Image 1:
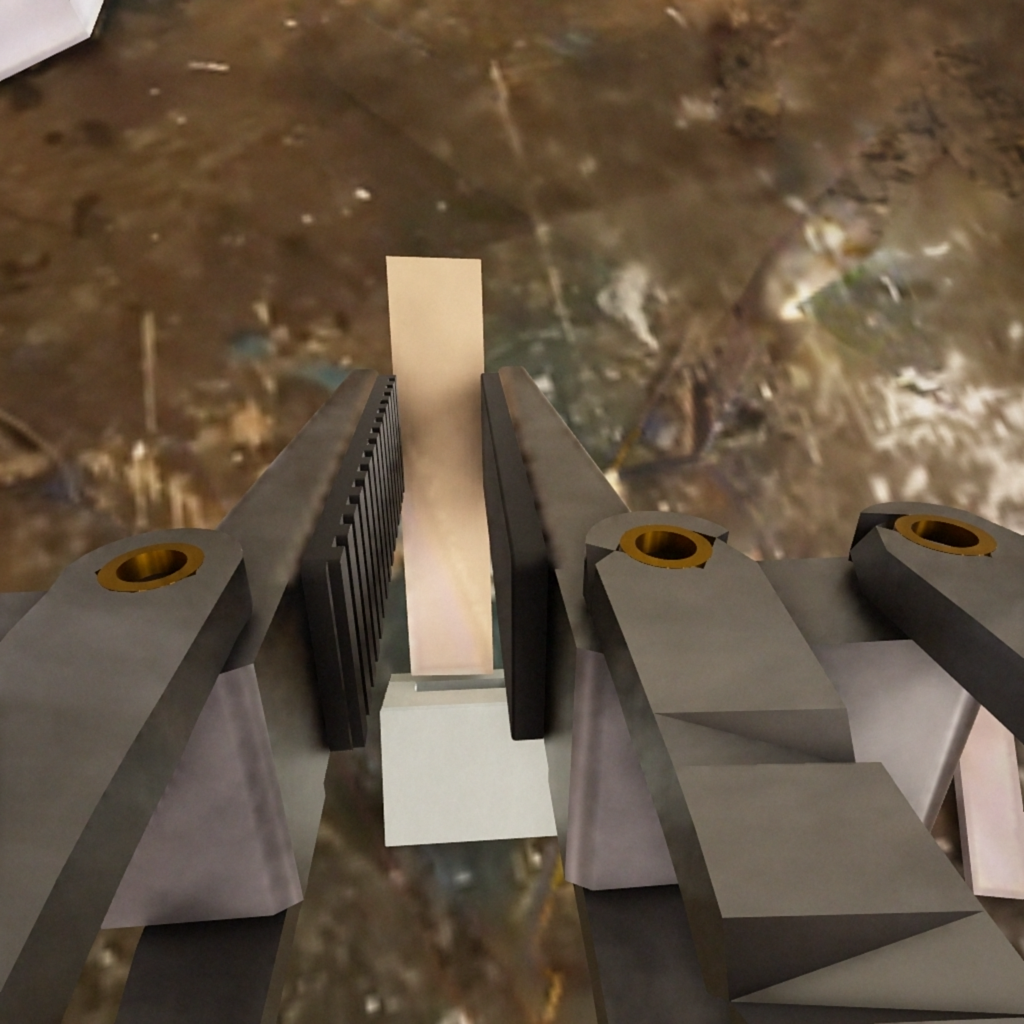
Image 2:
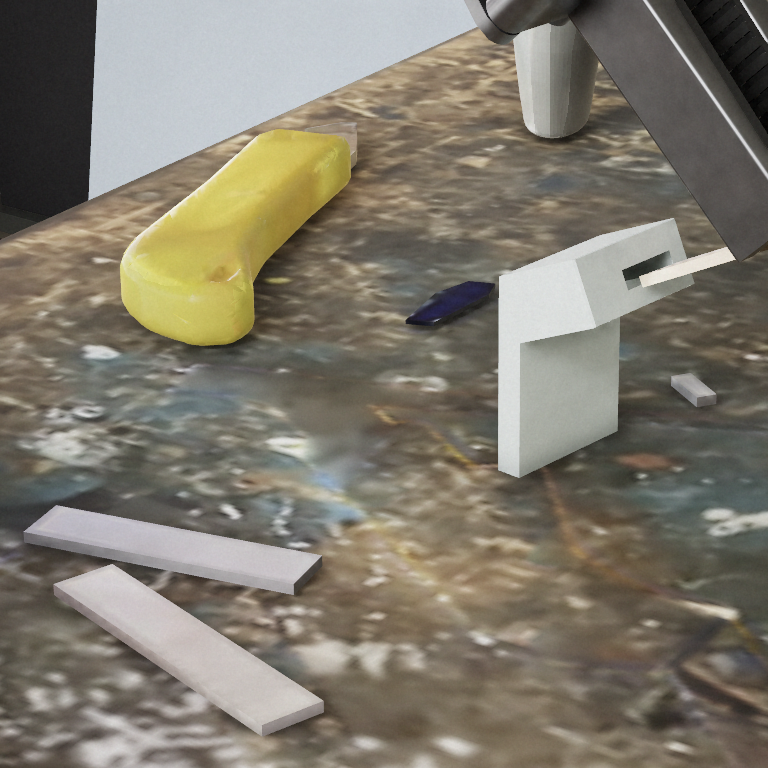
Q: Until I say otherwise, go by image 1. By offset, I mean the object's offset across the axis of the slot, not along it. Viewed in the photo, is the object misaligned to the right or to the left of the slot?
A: Left

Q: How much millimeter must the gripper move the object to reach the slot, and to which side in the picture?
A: 1.9 mm to the right

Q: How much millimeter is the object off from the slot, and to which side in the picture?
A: 1.9 mm to the left

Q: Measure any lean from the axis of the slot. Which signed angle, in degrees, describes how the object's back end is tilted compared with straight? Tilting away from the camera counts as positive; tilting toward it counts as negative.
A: -3°

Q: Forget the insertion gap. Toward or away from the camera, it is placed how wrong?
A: Too far away from the camera

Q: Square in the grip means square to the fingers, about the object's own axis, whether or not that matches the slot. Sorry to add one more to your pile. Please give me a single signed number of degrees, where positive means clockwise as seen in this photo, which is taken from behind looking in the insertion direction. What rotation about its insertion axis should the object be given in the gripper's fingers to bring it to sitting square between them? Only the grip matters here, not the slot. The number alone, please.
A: -2

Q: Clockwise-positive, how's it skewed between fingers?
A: +2°

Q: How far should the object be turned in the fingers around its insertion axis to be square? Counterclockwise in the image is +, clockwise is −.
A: 2°

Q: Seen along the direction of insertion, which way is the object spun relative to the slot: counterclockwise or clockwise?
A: It's spun clockwise.
